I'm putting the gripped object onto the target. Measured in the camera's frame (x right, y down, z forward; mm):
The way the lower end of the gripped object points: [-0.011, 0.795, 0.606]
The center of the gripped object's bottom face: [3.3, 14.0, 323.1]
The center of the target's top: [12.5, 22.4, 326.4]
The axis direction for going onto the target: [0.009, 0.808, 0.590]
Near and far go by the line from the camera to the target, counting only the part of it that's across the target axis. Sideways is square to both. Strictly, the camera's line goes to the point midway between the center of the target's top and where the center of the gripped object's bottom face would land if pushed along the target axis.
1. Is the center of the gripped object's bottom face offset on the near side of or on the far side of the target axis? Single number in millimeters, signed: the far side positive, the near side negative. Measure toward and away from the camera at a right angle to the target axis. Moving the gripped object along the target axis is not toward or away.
2.1

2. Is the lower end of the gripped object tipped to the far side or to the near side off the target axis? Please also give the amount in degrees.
far side, 1°

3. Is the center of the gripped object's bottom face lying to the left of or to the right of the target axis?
left

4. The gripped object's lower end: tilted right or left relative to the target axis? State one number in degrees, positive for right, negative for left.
-1
